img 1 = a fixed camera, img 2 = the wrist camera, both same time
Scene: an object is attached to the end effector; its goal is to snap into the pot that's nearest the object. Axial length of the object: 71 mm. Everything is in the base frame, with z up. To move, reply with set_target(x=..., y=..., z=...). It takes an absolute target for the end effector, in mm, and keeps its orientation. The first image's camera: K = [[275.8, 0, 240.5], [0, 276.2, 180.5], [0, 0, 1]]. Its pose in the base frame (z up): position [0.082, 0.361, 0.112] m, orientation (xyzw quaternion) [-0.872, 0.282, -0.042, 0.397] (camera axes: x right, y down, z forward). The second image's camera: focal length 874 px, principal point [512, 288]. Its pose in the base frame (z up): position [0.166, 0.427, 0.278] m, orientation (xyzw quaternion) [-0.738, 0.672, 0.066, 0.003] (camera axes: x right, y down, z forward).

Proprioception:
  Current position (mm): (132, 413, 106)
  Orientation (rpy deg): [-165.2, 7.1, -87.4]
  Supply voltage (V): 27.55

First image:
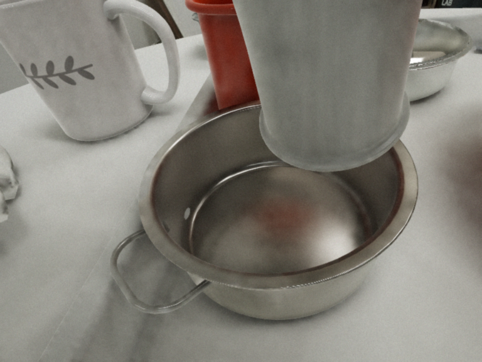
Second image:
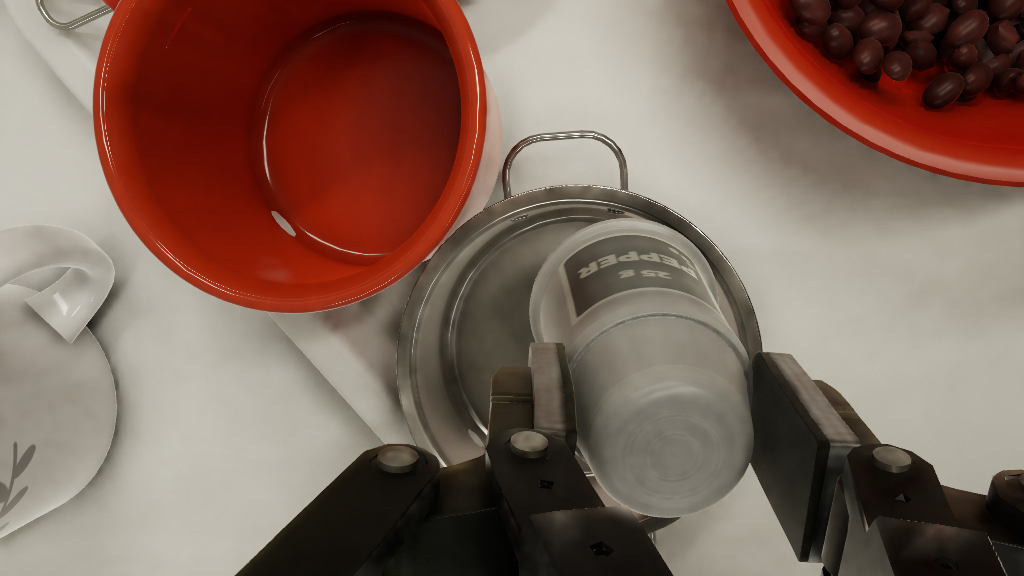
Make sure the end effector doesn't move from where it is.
set_target(x=132, y=413, z=106)
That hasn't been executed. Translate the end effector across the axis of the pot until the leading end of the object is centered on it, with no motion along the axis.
set_target(x=113, y=423, z=106)
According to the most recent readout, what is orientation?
[-165.2, 7.1, -87.4]
